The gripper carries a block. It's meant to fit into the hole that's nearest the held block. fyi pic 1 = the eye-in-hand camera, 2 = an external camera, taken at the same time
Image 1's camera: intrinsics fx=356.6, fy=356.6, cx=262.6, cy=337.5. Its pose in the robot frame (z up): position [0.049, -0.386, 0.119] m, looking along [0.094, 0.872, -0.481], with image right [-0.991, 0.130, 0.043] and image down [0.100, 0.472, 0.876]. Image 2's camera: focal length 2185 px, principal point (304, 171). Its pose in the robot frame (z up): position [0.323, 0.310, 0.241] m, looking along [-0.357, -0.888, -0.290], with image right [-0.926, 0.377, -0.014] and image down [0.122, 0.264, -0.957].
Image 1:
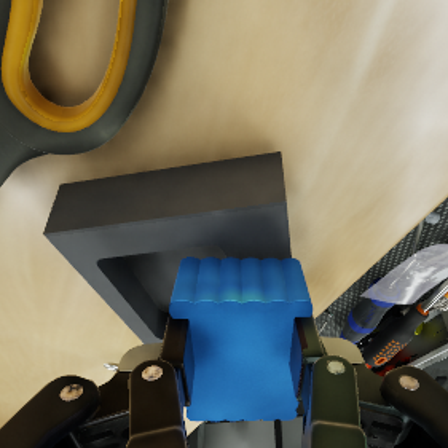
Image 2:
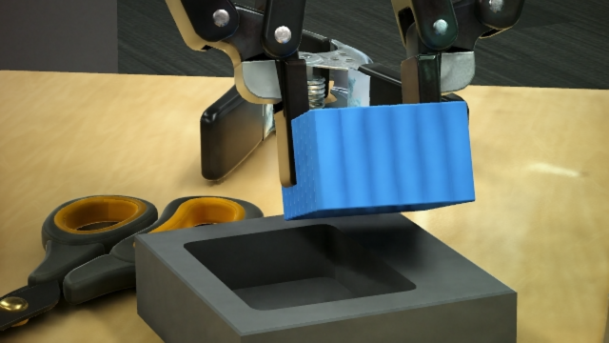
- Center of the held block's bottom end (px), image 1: (241, 322)
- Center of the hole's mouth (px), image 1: (185, 302)
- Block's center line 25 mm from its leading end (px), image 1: (243, 364)
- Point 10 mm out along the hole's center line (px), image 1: (183, 321)
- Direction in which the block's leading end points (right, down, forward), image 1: [-0.07, -0.66, 0.75]
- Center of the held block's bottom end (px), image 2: (376, 211)
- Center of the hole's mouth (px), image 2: (296, 265)
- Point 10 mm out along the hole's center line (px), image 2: (295, 233)
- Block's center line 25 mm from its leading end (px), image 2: (370, 128)
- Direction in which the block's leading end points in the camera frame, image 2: [0.07, 1.00, -0.05]
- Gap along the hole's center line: 13.4 mm
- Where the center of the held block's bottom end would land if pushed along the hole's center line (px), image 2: (376, 254)
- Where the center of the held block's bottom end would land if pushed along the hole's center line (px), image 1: (241, 297)
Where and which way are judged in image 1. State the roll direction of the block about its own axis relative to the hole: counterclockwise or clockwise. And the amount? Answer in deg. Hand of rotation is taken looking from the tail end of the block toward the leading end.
Clockwise, 11 deg
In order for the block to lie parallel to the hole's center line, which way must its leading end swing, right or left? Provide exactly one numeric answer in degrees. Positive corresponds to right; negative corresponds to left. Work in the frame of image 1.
-1
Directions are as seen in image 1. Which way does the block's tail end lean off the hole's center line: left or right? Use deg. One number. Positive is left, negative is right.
1
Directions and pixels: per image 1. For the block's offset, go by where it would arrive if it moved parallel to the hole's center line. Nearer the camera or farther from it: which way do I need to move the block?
Farther from it.
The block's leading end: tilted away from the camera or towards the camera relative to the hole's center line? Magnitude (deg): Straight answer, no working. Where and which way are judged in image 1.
Away, 20 deg
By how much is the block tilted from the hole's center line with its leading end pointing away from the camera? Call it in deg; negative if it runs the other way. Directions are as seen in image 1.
20
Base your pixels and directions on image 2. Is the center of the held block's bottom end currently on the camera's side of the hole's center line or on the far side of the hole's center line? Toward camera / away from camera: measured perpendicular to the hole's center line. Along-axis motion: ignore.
Far side
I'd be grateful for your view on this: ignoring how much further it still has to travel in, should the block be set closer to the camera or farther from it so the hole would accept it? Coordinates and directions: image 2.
closer
